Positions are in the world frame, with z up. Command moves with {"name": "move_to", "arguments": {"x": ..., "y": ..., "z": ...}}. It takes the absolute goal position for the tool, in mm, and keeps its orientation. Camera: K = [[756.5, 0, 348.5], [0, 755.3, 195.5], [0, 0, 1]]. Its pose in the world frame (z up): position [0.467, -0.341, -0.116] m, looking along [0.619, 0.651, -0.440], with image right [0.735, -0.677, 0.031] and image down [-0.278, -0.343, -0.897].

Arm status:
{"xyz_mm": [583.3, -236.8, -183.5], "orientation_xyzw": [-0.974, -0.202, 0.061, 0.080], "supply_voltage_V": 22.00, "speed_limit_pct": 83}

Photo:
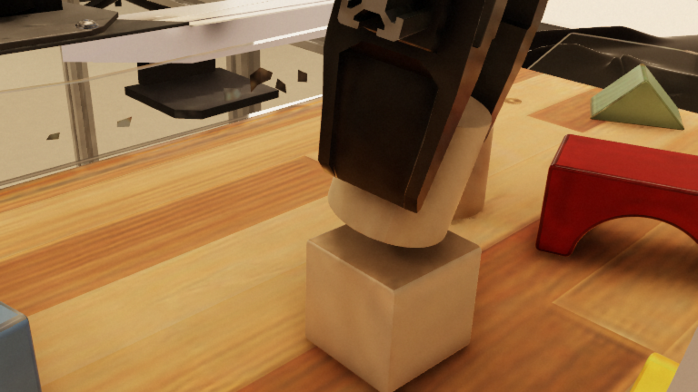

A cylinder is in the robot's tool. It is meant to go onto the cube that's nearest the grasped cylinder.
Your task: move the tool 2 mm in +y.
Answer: {"name": "move_to", "arguments": {"x": 583.3, "y": -234.8, "z": -183.5}}
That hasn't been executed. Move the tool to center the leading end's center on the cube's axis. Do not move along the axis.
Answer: {"name": "move_to", "arguments": {"x": 583.4, "y": -239.5, "z": -183.5}}
